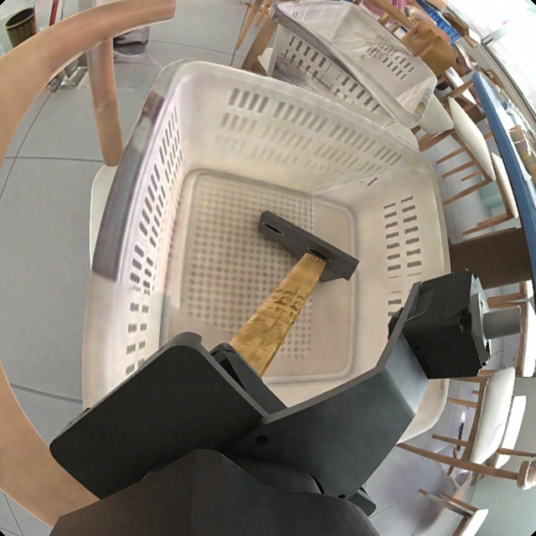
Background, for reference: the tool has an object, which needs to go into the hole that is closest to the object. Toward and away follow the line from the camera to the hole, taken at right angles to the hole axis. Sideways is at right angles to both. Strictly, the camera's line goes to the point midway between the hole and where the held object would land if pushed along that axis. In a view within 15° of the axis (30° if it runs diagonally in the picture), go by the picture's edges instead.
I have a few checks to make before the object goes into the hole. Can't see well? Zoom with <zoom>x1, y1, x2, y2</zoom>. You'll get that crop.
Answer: <zoom>250, 240, 350, 340</zoom>
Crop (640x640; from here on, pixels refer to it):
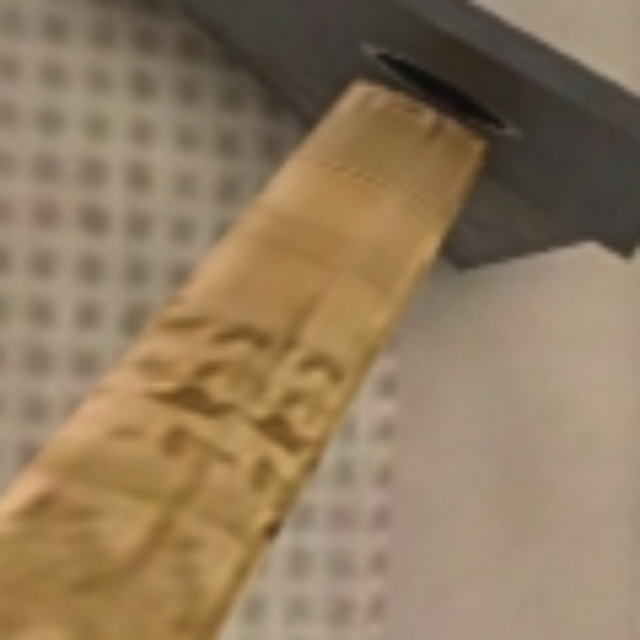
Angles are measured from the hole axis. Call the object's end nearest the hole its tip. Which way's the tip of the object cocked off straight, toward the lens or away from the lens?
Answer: Away
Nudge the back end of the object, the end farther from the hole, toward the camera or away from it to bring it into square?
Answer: Away from it
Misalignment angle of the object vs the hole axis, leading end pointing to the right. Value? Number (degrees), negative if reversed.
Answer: -3
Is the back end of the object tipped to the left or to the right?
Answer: right
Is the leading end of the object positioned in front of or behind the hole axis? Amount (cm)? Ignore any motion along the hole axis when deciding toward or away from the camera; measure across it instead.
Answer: Behind, 0.35 cm
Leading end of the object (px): (424,111)
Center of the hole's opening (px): (440,89)
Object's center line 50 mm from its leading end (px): (366,197)
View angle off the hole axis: 33°
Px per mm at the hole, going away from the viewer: 3.8
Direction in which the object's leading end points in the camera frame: [0.39, -0.36, 0.85]
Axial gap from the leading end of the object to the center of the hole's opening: 0.50 cm
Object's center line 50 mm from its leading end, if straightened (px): (325,219)
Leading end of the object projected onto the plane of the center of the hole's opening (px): (433,102)
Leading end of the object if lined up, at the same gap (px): (431,99)
